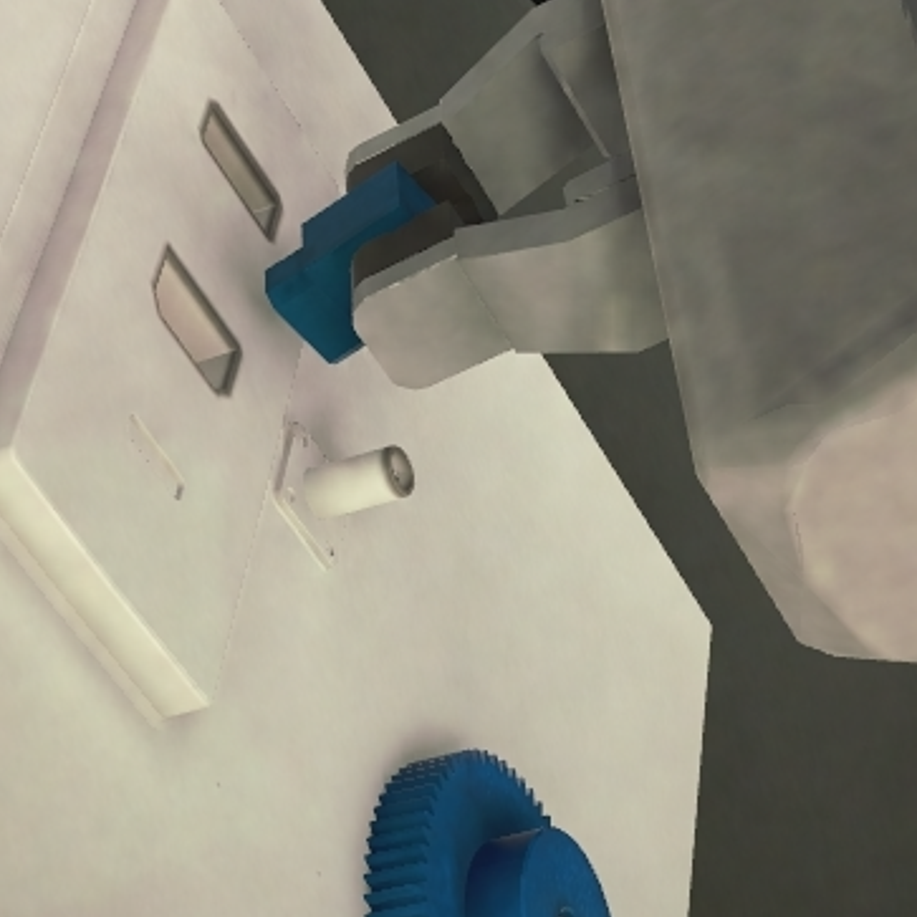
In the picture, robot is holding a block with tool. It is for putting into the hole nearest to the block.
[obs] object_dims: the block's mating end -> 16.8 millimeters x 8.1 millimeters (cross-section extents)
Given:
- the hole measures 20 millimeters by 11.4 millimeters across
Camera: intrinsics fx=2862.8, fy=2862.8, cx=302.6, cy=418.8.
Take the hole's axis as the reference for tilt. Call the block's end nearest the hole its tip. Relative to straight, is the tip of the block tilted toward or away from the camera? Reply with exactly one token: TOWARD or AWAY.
TOWARD

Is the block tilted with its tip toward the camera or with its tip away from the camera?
It's tilted 4° with its tip toward the camera.

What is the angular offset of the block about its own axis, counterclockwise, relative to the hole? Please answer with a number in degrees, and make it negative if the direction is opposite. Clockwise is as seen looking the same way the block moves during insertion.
1

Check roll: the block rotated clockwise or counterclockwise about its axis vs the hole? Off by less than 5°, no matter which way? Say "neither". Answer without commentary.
neither

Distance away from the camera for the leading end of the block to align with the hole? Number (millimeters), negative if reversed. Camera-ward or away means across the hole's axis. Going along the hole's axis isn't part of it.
-11

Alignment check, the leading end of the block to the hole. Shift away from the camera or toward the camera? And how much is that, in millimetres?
Toward, 11 mm

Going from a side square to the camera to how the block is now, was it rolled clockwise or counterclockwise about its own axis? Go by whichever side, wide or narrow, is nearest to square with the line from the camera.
Counterclockwise

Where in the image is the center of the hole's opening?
[196, 326]

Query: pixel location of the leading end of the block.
[300, 321]

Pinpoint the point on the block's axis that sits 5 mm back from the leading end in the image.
[327, 304]

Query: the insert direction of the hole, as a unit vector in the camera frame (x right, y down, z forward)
[-0.86, 0.27, 0.44]

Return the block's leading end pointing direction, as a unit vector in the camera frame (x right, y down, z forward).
[-0.78, 0.50, 0.38]

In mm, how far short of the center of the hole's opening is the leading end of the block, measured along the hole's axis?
11 mm

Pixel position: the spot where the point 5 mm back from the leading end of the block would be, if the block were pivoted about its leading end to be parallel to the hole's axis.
[330, 312]

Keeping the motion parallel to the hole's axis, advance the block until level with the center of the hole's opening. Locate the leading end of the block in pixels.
[237, 342]

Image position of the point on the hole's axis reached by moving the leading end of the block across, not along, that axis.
[260, 304]
